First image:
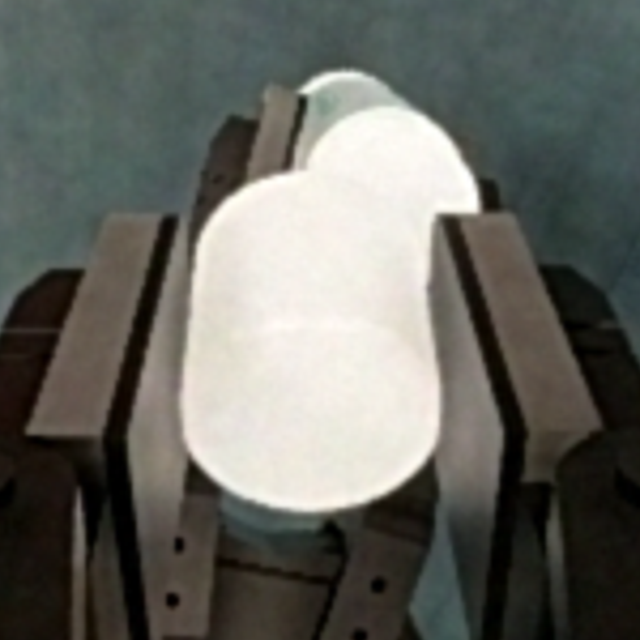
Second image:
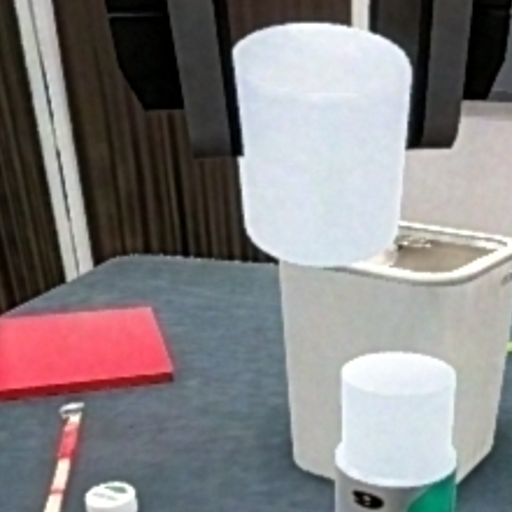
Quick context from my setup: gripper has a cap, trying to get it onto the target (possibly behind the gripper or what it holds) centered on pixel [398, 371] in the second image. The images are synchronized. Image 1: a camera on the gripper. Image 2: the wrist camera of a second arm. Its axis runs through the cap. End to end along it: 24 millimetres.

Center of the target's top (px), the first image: (400, 213)
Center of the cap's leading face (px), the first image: (308, 267)
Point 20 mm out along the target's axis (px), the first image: (425, 251)
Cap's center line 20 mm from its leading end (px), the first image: (310, 395)
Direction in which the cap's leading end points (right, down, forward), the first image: [-0.03, -0.60, 0.80]
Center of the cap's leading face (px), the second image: (322, 222)
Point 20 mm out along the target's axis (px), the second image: (402, 256)
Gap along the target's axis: 25.7 mm
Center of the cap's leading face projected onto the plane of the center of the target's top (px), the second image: (325, 376)
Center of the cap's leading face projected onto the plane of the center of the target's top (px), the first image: (296, 216)
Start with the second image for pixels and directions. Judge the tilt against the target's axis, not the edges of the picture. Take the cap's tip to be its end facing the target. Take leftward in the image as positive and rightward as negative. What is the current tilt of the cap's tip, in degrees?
2°
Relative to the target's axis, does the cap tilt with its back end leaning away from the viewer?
No
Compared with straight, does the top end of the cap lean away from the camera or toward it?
toward
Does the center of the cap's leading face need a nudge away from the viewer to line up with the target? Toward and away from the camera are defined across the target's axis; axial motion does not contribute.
Yes
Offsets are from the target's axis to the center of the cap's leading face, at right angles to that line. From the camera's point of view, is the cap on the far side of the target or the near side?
The near side
